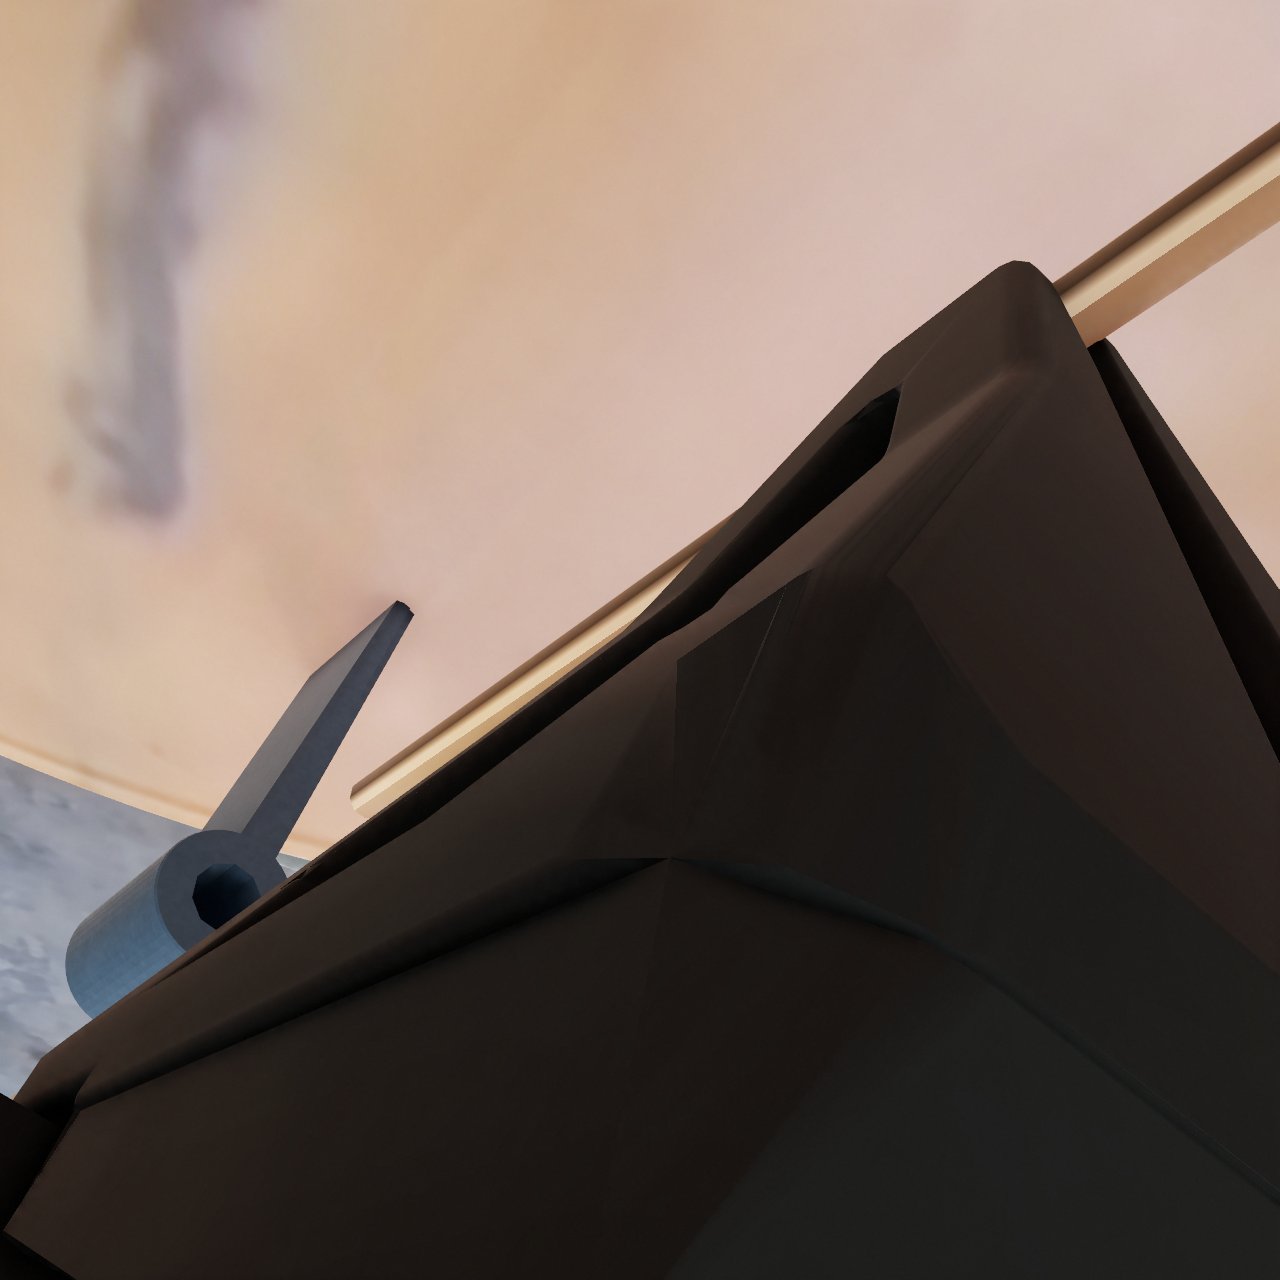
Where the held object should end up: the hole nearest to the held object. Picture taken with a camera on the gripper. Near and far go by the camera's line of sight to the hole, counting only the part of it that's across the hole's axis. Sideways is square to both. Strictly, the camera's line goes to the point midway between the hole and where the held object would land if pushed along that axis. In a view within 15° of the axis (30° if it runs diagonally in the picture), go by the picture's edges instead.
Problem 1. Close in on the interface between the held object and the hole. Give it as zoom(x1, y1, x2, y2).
zoom(140, 620, 540, 1020)
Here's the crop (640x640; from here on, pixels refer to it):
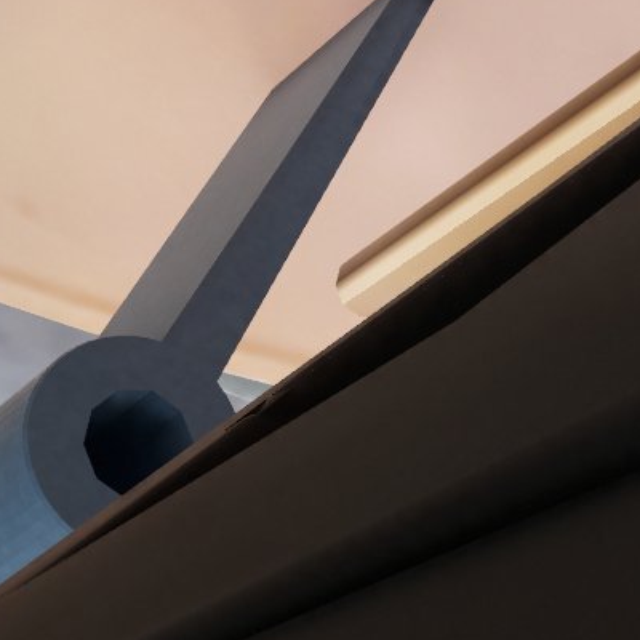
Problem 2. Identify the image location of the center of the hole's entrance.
(139, 444)
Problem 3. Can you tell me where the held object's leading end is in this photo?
(362, 288)
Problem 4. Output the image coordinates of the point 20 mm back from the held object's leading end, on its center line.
(465, 217)
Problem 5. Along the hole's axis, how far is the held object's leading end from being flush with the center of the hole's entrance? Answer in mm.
26.7 mm
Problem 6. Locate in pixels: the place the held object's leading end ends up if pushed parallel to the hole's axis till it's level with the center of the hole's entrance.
(211, 397)
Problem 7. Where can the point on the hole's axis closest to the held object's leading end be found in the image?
(290, 335)
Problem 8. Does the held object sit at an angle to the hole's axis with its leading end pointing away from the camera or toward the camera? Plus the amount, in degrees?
11° away
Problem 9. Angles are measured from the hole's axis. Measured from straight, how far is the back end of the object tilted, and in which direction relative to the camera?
11°, toward the camera
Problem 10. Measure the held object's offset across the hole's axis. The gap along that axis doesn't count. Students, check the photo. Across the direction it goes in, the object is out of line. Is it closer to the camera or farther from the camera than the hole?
Farther
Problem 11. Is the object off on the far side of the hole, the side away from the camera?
Yes
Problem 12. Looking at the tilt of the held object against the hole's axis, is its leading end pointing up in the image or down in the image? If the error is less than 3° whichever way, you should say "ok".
ok
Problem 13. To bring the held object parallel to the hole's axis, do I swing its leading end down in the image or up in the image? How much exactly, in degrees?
1° down
